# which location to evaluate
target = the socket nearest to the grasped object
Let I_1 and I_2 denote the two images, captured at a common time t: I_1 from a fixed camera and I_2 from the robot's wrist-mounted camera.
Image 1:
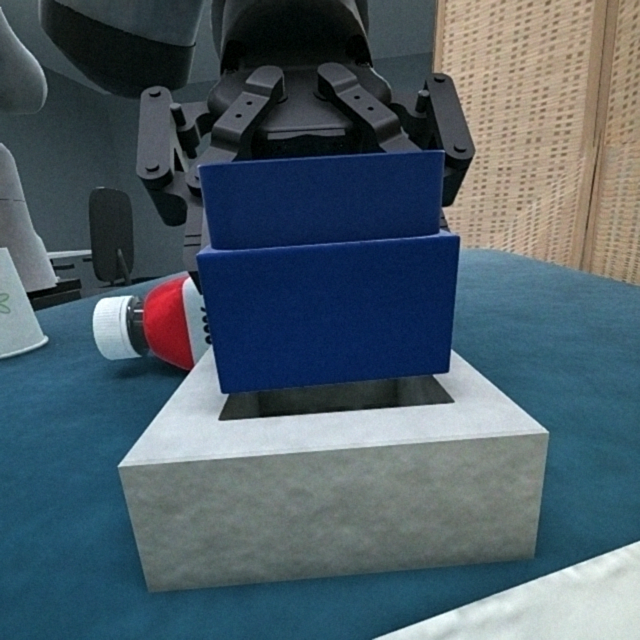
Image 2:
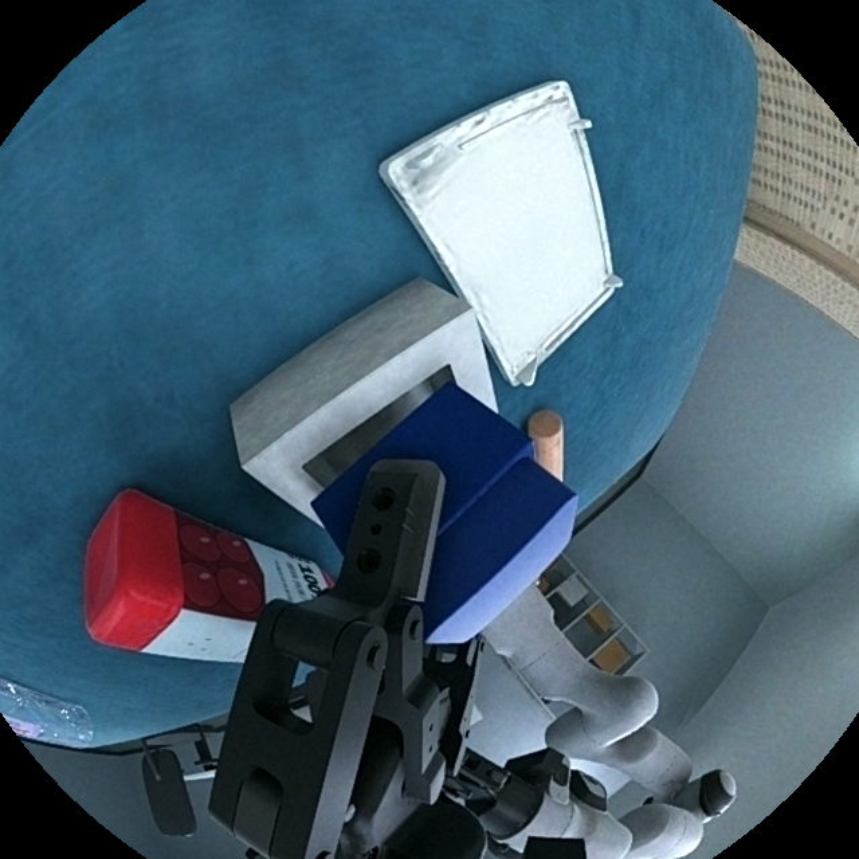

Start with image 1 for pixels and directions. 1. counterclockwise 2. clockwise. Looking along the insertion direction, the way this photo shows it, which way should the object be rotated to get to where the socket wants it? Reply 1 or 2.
2
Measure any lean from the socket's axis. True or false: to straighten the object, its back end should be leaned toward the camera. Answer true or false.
false
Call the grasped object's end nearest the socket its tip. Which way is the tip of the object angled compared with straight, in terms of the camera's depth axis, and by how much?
Away from the camera, 6.6°
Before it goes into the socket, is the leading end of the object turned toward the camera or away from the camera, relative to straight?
away
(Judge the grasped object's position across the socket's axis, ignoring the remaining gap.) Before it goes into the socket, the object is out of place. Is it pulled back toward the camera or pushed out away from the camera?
Pushed out
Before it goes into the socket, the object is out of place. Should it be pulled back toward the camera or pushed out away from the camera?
Pulled back
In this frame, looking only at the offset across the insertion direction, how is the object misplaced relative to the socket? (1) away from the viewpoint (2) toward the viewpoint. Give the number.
1
